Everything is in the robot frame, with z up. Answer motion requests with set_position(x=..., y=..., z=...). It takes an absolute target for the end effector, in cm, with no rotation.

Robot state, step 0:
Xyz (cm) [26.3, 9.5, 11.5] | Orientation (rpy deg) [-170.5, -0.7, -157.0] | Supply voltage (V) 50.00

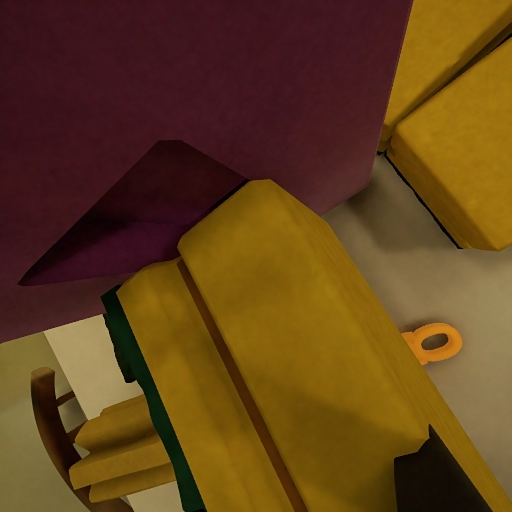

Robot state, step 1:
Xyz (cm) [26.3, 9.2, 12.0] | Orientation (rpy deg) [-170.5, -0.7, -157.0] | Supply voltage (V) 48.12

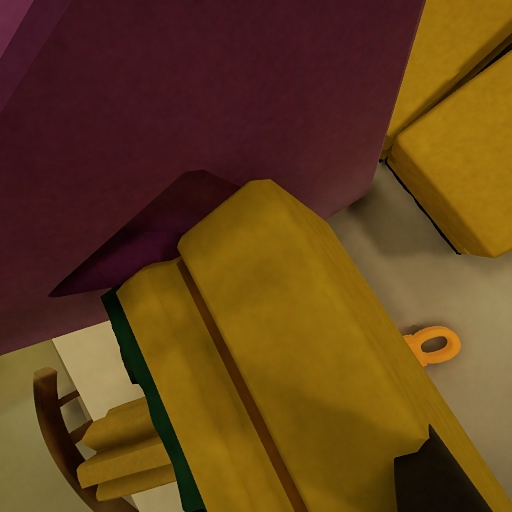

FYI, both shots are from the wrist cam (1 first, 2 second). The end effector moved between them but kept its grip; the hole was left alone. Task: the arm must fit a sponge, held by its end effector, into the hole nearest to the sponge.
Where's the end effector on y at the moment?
9.2 cm
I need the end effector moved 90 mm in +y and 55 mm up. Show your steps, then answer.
Now at [26.3, 9.2, 12.0]
Move by [0.0, 9.0, 5.5]
x: 26.3 + 0.0 = 26.3
y: 9.2 + 9.0 = 18.2
z: 12.0 + 5.5 = 17.5
Answer: set_position(x=26.3, y=18.2, z=17.5)
